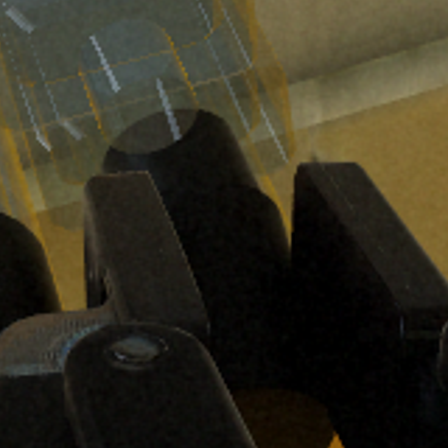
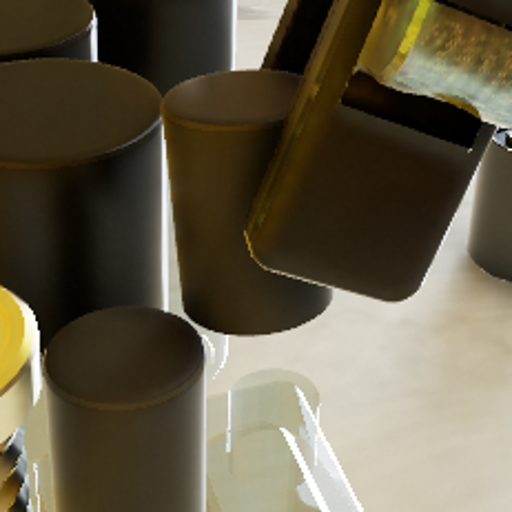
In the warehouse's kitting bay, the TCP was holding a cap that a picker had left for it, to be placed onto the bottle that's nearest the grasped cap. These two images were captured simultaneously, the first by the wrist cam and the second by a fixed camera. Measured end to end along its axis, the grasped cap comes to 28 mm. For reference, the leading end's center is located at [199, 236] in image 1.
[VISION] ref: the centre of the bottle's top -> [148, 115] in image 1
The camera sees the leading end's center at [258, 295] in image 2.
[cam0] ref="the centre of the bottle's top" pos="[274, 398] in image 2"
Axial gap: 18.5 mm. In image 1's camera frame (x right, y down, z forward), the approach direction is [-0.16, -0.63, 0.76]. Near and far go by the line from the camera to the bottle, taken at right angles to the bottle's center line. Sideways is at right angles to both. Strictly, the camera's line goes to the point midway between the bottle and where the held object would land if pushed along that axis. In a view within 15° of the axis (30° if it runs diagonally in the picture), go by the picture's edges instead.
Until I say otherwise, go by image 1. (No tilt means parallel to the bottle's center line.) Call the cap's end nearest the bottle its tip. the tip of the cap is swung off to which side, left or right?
right
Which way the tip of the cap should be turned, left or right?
It should be turned to the left.
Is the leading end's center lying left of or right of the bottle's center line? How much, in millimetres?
0.2 mm right
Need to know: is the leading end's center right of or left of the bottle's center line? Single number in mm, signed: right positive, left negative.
0.2
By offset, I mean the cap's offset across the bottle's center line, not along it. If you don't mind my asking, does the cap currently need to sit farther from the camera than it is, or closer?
closer
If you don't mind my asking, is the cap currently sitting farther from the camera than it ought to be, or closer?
farther
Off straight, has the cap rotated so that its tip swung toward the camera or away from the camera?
Toward the camera
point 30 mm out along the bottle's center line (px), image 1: [221, 294]
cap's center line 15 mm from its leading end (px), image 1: [223, 342]
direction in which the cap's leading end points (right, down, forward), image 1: [-0.05, -0.70, 0.72]
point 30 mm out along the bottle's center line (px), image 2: [282, 213]
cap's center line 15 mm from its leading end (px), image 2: [250, 189]
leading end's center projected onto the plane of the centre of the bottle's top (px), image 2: [254, 405]
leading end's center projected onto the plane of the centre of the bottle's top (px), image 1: [156, 131]
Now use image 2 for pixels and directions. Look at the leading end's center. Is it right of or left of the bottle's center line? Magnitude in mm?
2.6 mm left
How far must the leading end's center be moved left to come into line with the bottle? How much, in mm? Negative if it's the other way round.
-2.6
